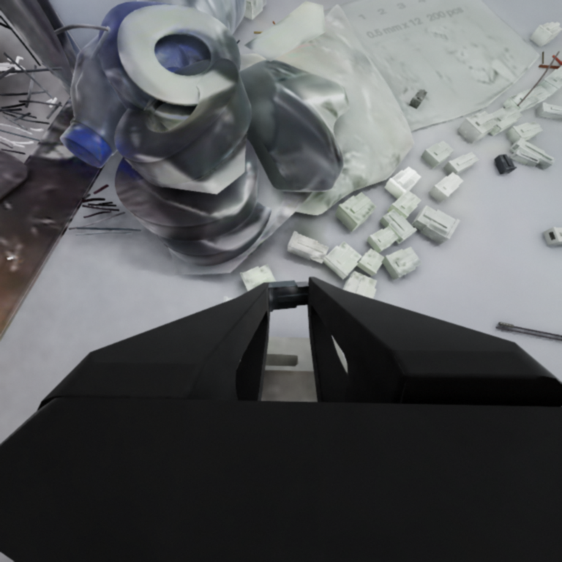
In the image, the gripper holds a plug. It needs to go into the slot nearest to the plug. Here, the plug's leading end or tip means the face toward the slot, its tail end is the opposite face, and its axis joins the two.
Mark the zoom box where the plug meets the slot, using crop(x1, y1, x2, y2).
crop(210, 270, 330, 390)
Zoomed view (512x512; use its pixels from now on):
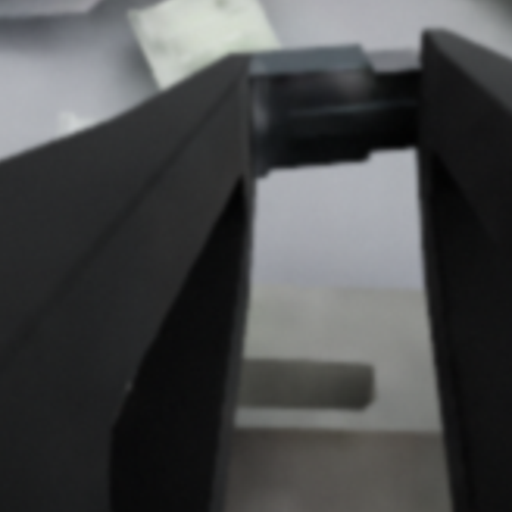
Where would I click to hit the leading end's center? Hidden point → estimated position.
(334, 155)
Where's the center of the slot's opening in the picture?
(280, 383)
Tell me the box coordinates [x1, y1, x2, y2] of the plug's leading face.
[245, 134, 421, 178]
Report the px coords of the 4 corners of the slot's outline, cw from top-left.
(189, 356), (372, 362), (378, 411), (179, 405)
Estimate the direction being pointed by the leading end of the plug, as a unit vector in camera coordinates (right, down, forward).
[-0.01, 0.90, 0.43]
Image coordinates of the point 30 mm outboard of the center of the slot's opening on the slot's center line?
(286, 141)
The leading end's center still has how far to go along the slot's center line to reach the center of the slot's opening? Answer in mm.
28.5 mm
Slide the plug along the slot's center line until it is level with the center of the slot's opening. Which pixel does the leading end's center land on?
(325, 384)
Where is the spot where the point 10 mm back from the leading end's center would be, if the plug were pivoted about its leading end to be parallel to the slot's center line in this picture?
(337, 67)
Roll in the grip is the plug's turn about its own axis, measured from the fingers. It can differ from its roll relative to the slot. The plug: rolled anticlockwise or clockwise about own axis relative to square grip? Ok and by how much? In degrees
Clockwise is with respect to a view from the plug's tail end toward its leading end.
12.2° anticlockwise
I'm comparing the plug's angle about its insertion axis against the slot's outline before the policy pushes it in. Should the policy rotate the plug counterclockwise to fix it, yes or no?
No.
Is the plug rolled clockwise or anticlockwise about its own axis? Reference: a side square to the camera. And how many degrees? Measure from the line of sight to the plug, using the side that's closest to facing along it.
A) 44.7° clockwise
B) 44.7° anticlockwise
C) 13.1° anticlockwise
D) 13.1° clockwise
C
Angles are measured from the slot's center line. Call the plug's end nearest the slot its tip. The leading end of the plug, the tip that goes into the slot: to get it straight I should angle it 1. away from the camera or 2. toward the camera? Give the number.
2
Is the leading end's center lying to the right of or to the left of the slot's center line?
right
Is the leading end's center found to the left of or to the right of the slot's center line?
right
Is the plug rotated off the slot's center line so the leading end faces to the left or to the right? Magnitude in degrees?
0.9° right
